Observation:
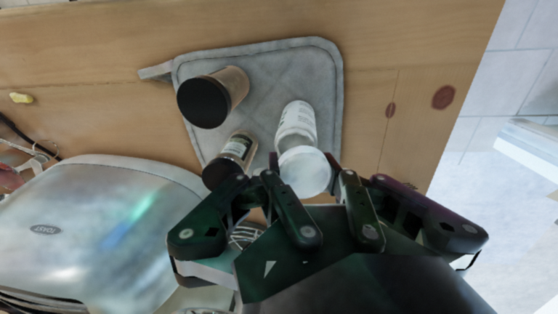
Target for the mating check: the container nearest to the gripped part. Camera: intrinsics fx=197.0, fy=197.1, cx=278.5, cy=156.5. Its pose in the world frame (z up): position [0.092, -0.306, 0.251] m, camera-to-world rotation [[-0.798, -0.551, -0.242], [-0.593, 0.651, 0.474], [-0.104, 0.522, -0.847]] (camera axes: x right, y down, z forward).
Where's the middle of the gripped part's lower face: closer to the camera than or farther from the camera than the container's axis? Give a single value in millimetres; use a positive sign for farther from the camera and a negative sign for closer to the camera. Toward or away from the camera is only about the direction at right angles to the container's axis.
+3.9

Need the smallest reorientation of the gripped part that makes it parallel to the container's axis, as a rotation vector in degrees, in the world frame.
[-8, 5, 0]

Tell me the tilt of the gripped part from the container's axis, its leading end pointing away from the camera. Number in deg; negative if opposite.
+4

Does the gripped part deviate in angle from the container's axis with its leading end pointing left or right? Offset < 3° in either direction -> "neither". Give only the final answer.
Left

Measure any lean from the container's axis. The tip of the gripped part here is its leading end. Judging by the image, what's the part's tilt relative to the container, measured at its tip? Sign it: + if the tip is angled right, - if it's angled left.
-9°

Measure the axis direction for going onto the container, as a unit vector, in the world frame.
[0.00, 0.00, -1.00]

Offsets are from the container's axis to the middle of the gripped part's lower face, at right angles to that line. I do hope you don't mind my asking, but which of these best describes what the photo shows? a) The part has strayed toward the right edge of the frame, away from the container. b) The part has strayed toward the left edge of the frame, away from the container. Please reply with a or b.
a

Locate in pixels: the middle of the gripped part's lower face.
(301, 168)

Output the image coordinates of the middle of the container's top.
(294, 150)

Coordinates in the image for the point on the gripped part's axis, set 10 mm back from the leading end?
(303, 175)

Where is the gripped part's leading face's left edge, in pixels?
(275, 169)

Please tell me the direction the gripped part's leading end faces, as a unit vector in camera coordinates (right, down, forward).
[-0.05, -0.47, 0.88]

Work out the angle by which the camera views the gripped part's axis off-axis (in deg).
33°

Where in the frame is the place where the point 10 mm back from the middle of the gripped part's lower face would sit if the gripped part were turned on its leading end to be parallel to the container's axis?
(301, 176)

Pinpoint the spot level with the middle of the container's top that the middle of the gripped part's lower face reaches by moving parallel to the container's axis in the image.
(302, 154)
